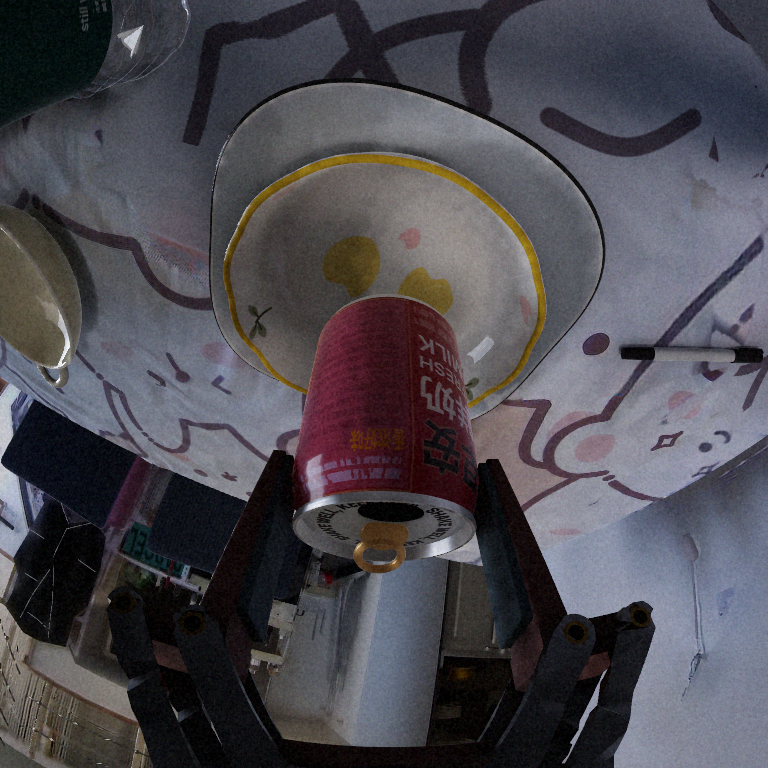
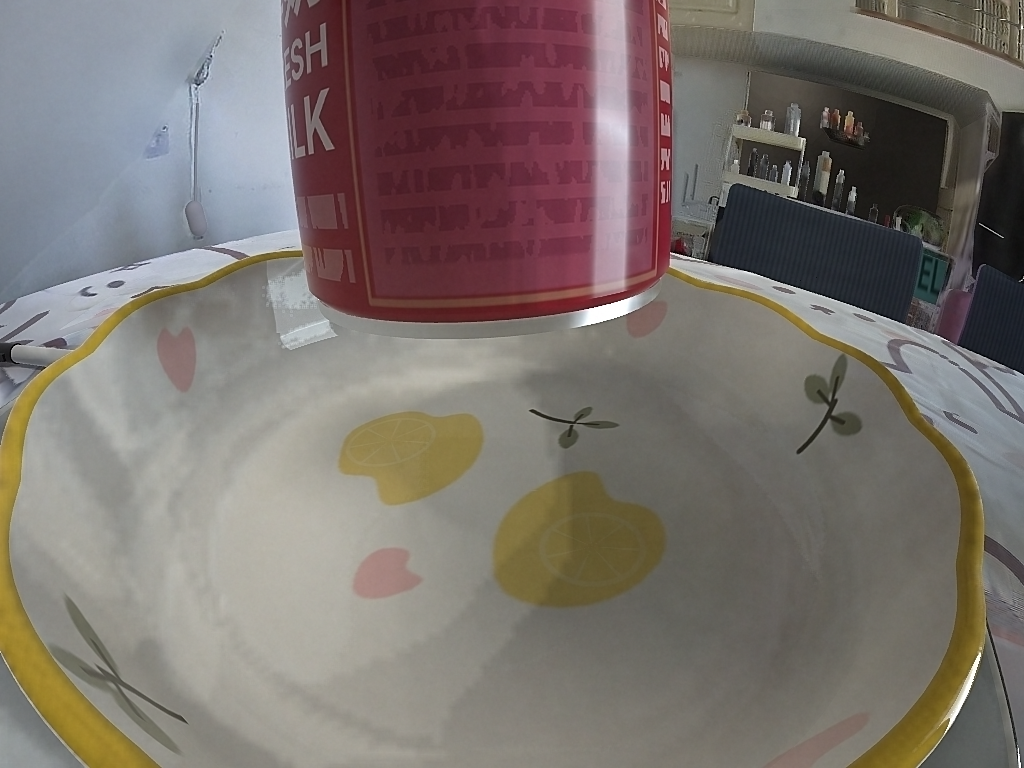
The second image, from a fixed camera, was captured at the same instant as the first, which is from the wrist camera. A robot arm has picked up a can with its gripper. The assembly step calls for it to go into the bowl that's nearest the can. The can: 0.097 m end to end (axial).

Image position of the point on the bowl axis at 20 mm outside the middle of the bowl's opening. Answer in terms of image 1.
(369, 349)

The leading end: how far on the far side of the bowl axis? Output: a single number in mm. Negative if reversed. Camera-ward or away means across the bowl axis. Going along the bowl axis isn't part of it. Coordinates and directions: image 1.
13

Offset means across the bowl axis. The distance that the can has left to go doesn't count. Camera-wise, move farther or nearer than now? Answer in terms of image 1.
Nearer

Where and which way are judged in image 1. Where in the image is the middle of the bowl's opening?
(377, 319)

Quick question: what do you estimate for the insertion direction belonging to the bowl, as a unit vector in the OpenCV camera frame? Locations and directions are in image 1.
[0.15, -0.74, 0.65]

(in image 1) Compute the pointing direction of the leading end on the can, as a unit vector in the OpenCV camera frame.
[0.02, -0.73, 0.68]

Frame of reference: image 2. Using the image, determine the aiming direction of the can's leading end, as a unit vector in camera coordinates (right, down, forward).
[0.04, 0.89, 0.45]

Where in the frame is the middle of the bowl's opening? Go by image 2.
(501, 329)

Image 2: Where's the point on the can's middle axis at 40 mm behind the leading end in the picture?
(476, 58)

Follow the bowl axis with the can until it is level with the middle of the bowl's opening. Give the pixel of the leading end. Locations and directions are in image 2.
(487, 301)

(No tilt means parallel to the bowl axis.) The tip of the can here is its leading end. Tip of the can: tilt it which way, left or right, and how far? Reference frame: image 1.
7° to the right

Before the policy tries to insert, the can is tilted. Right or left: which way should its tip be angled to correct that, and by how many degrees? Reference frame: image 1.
Right, 7 degrees

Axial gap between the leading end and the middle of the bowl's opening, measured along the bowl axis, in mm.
5 mm

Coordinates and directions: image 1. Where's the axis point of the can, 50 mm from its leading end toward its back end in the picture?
(386, 439)

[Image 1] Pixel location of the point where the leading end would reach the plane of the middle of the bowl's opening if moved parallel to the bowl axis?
(389, 342)

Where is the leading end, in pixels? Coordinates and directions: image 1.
(387, 349)

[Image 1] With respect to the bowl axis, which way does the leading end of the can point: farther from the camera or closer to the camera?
farther

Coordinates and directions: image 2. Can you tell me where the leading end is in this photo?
(489, 277)

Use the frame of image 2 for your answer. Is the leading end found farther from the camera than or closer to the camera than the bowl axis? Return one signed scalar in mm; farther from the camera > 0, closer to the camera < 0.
15

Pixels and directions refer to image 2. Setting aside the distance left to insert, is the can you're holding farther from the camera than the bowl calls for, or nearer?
Farther
